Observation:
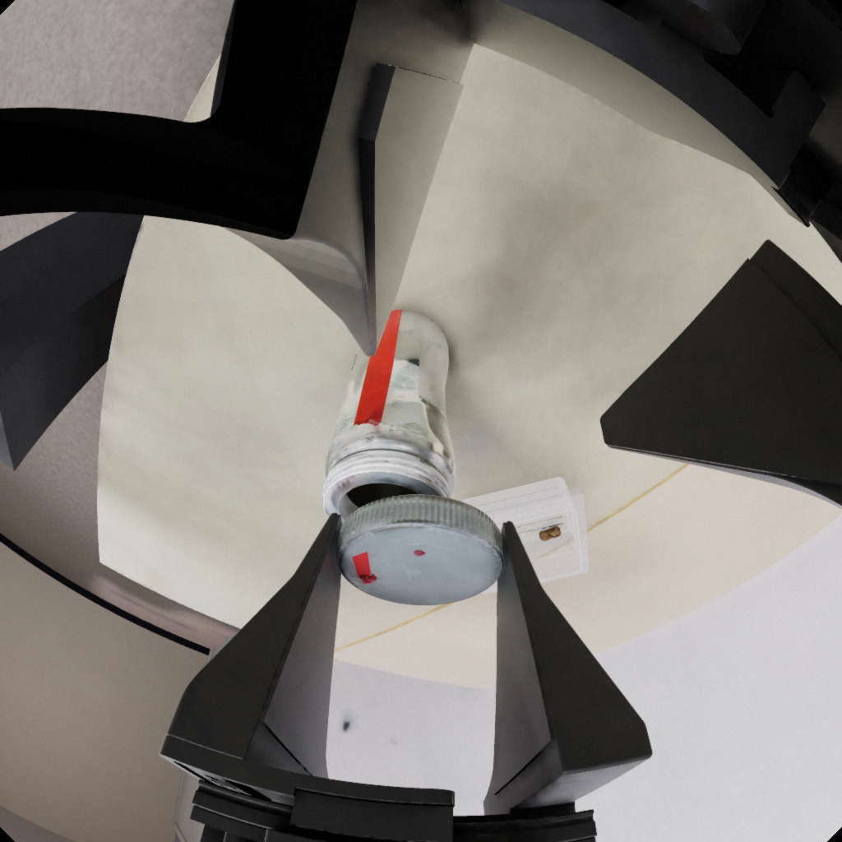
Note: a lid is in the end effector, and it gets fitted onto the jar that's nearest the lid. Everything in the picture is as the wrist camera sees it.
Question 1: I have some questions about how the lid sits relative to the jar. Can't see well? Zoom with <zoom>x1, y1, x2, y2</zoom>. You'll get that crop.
<zoom>300, 350, 610, 660</zoom>
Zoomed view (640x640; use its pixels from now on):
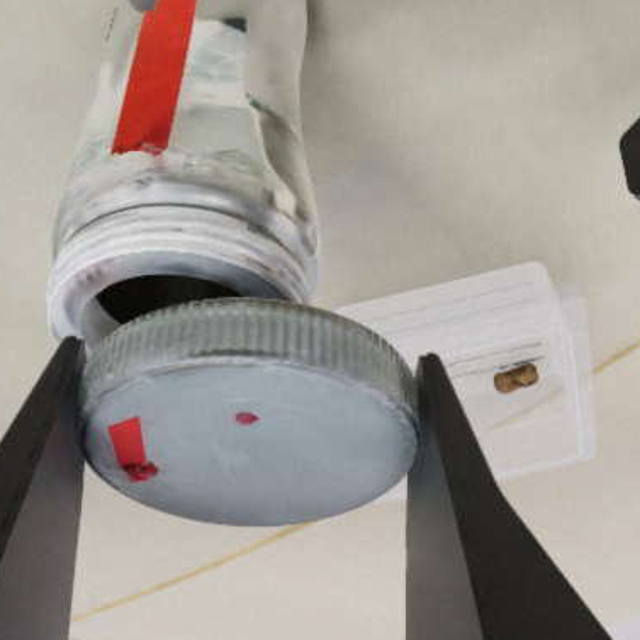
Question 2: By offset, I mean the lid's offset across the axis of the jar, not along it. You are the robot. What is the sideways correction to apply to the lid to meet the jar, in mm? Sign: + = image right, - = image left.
-12.7 mm
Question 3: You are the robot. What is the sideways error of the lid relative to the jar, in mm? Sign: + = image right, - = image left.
+12.7 mm
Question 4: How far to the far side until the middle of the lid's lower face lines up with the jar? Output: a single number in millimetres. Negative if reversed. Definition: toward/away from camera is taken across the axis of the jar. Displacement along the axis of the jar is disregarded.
+3.4
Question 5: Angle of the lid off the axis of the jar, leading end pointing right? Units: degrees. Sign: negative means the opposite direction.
0
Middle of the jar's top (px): [175, 336]
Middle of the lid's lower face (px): [248, 401]
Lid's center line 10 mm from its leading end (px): [246, 456]
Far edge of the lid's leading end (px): [237, 478]
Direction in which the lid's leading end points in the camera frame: [0.03, -0.63, 0.77]
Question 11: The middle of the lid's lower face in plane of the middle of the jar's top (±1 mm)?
No
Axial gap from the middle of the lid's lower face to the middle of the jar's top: 14.2 mm
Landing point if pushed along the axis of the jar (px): [251, 330]
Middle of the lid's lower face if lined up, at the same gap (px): [168, 406]
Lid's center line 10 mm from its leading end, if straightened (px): [246, 456]
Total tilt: 1°
